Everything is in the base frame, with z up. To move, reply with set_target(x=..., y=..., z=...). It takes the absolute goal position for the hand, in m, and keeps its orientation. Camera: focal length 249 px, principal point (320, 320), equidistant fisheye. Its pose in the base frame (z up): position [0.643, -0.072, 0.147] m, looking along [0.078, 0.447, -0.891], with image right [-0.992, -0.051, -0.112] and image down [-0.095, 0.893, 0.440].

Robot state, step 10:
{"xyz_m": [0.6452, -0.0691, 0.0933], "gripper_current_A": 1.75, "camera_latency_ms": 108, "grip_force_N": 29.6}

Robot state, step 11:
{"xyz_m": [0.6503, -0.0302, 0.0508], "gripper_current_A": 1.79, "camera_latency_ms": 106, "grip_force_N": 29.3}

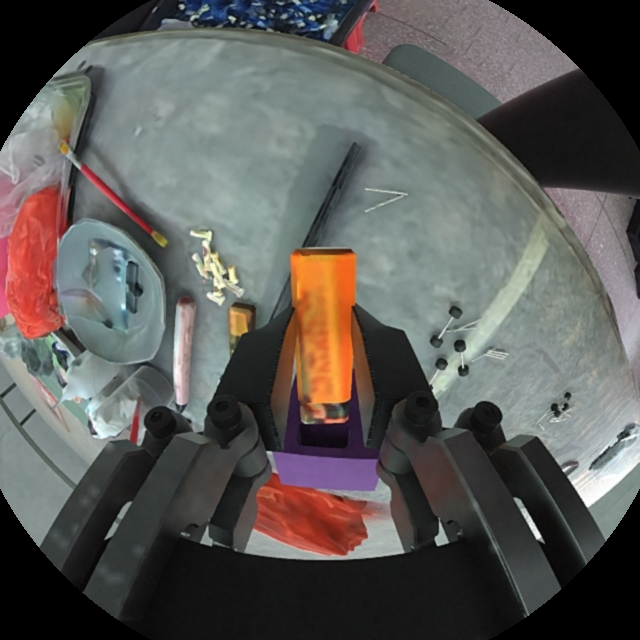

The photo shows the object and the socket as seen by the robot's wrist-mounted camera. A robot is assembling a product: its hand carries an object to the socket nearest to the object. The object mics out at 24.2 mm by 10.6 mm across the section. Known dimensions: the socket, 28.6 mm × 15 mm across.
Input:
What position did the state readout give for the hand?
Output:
[0.6503, -0.0302, 0.0508]
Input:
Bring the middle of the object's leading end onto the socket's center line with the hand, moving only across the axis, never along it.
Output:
set_target(x=0.6510, y=-0.0302, z=0.0513)
